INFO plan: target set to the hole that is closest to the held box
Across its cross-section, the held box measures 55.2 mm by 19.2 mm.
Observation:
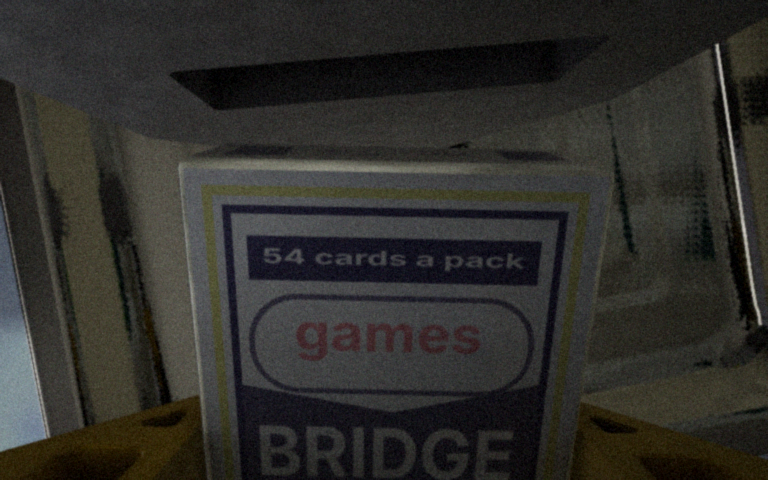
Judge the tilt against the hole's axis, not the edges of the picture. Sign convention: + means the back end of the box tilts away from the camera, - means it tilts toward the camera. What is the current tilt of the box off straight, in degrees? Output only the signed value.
+15

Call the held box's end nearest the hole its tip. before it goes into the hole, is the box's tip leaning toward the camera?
yes

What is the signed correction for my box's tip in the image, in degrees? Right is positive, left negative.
-7°

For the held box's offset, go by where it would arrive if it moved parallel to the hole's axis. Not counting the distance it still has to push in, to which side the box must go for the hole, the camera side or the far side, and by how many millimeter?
To the far side, 2.5 mm.
